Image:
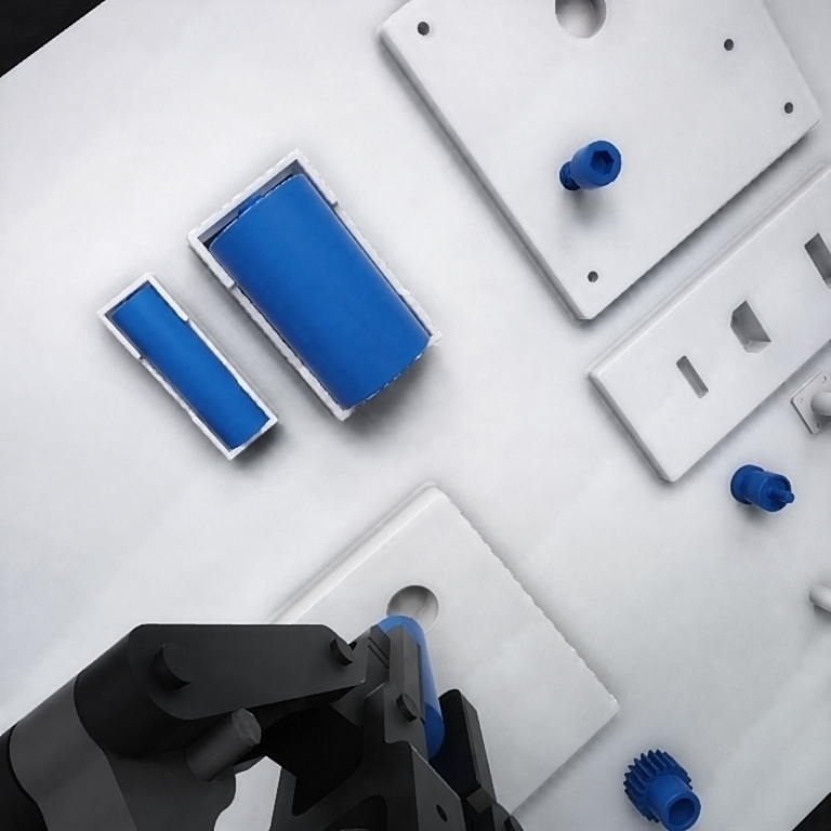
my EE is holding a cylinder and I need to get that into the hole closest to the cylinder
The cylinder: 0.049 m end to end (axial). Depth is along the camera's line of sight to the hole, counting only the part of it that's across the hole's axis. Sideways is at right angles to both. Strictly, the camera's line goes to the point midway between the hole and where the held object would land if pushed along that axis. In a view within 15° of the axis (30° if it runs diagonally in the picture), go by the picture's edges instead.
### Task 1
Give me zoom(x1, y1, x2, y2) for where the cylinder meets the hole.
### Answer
zoom(300, 480, 520, 700)
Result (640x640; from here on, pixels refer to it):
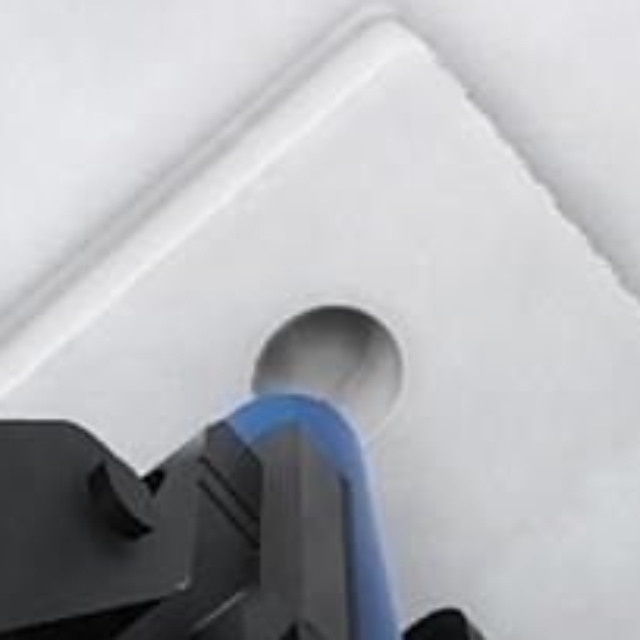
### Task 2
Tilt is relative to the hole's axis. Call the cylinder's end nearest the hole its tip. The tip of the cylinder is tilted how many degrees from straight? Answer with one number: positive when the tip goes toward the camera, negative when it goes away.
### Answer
-6°
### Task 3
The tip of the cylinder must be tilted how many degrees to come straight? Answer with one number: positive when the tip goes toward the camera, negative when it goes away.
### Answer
+6°
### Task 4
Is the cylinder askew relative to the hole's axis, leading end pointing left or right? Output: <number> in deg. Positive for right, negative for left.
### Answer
8
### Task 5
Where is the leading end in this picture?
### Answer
[283, 470]
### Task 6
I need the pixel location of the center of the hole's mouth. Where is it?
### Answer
[328, 381]
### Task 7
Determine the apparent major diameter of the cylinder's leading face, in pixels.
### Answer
163 px
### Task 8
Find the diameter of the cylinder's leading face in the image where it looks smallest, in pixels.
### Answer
156 px
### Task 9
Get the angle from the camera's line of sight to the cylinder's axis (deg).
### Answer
23 degrees
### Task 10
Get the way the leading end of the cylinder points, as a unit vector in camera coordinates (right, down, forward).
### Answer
[-0.07, -0.10, 0.99]
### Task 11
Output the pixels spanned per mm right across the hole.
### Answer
9.3
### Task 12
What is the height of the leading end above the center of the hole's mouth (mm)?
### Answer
19.6 mm
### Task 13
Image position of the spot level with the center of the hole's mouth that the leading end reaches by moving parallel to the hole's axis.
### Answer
[244, 390]
